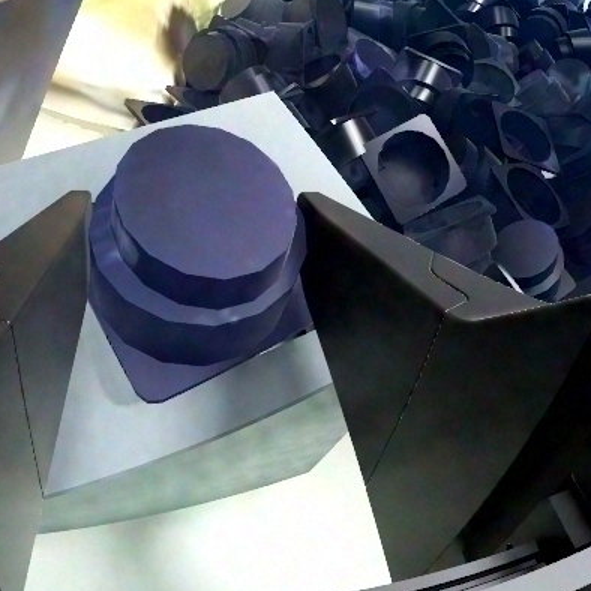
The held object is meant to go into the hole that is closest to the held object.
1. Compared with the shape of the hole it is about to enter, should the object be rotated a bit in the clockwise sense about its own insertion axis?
Yes
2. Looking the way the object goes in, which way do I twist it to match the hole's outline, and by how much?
Clockwise, 5°
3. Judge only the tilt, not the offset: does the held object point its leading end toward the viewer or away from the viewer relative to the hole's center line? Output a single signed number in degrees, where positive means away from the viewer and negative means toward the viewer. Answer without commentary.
-1
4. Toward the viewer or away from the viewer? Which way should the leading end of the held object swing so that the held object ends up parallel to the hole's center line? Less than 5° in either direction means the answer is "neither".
neither
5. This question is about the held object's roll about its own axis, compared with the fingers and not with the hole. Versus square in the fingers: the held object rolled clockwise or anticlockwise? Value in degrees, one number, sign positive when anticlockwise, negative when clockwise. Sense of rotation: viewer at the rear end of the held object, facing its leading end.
27
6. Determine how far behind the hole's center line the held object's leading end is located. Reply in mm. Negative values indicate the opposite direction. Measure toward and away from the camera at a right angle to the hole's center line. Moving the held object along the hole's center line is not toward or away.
-2.2
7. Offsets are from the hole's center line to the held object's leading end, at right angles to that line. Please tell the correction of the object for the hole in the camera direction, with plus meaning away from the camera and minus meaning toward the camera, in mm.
+2.2 mm
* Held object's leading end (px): (190, 279)
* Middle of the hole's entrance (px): (178, 270)
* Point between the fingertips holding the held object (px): (189, 217)
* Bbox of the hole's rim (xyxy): [40, 161, 330, 412]
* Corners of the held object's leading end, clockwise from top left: (57, 239), (223, 175), (329, 314), (145, 410)
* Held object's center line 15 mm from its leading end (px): (197, 239)
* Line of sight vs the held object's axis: 31°
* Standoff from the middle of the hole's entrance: 0.9 mm
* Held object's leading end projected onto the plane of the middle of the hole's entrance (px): (190, 281)
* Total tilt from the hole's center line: 1°
